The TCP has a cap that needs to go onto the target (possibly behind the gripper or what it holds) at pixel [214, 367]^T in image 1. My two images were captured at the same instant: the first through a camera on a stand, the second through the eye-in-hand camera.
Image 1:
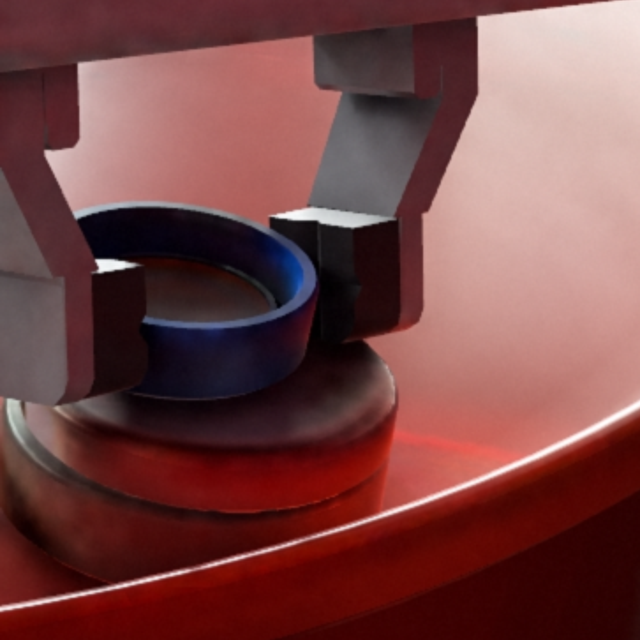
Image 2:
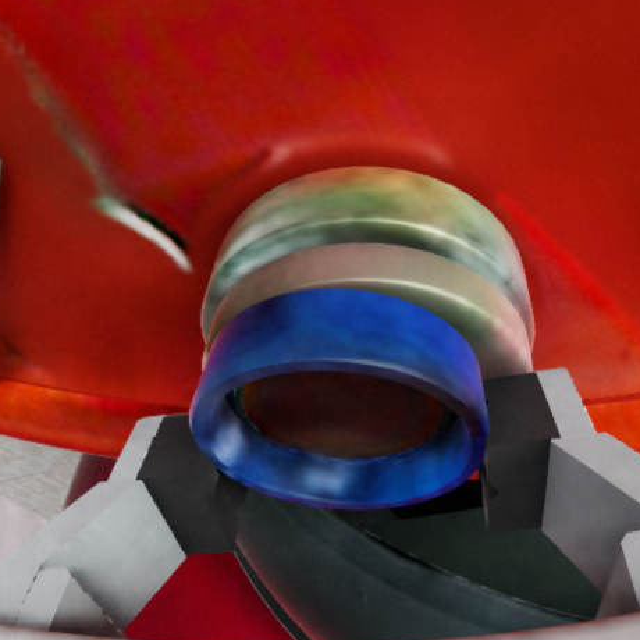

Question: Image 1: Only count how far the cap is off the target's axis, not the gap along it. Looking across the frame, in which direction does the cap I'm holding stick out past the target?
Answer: To the left.
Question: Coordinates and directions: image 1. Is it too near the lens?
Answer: No
